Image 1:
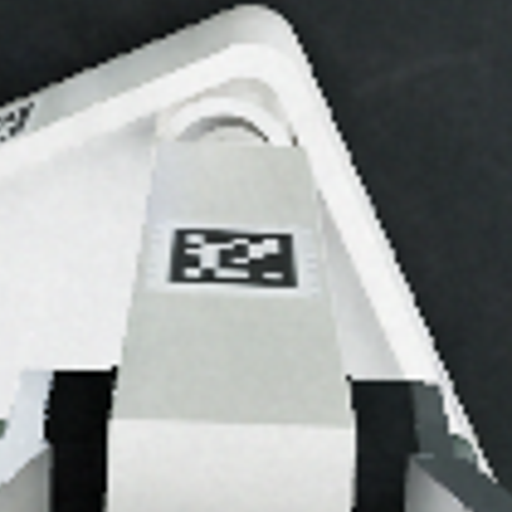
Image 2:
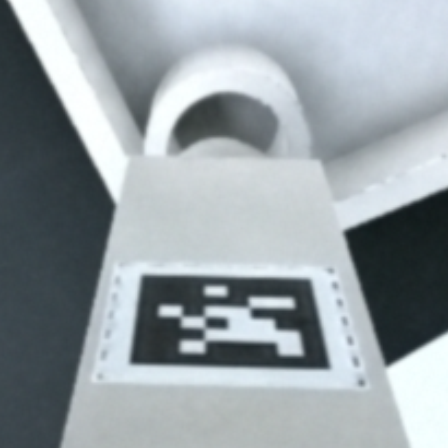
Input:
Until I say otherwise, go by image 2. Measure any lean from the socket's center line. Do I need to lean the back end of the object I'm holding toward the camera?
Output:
Yes.
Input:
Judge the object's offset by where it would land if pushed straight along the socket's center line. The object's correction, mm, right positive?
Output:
2 mm
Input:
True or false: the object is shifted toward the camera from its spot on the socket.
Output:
False
